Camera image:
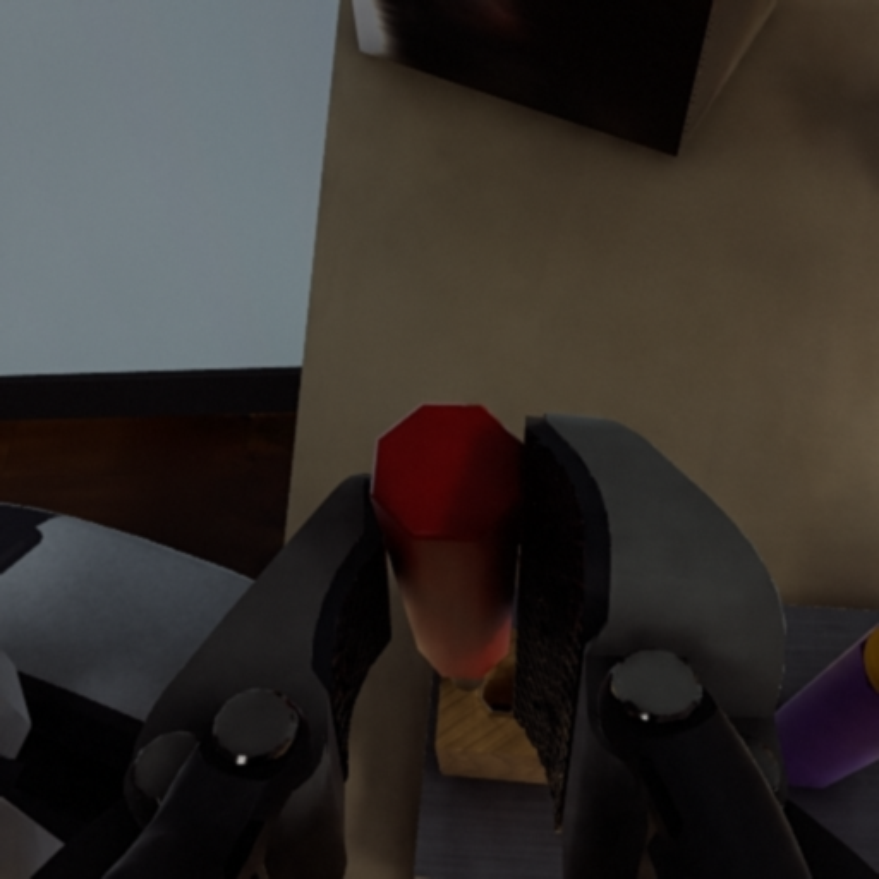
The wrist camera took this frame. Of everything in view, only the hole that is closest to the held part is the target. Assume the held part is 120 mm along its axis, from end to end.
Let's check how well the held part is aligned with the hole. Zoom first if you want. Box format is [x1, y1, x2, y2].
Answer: [330, 570, 560, 800]
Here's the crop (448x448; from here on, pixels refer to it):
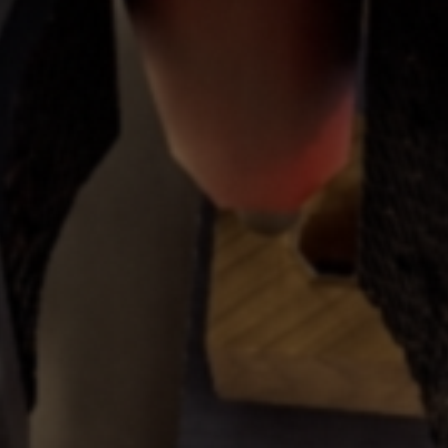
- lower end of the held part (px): [268, 202]
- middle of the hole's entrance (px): [336, 230]
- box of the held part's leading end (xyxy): [235, 168, 302, 237]
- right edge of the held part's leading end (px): [303, 202]
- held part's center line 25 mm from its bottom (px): [264, 156]
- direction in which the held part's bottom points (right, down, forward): [0.05, 0.45, 0.89]
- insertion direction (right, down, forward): [0.05, 0.52, 0.85]
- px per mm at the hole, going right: 8.1
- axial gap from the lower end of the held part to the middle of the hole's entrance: 0.6 mm
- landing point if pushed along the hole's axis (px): [269, 203]
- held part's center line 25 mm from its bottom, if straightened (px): [264, 138]
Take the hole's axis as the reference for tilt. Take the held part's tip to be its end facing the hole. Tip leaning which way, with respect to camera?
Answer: Away from the camera.
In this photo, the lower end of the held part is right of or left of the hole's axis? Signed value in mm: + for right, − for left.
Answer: -8.3
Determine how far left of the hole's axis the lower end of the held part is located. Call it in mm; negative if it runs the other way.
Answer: 8.3
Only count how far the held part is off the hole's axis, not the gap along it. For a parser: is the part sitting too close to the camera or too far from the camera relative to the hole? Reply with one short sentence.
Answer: It is too far from the camera.
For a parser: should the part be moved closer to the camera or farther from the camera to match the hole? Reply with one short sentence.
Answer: It should be moved closer to the camera.
